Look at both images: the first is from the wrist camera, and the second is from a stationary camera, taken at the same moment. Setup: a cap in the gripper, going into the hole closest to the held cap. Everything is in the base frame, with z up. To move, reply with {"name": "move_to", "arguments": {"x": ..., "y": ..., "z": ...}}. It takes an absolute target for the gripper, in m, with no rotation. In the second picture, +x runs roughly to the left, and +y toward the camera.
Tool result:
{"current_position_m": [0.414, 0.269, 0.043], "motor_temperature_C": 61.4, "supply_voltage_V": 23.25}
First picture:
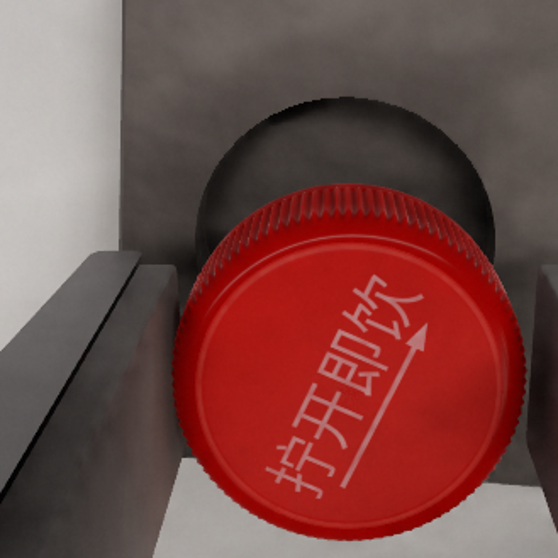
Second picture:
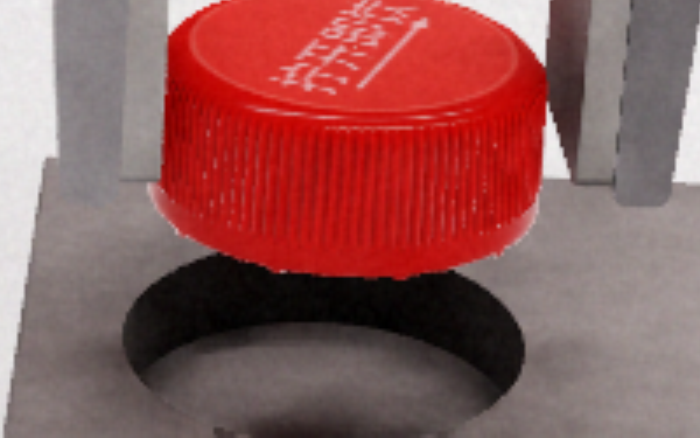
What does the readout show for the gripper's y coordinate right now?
0.269 m
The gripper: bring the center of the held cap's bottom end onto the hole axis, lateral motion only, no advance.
{"name": "move_to", "arguments": {"x": 0.415, "y": 0.265, "z": 0.043}}
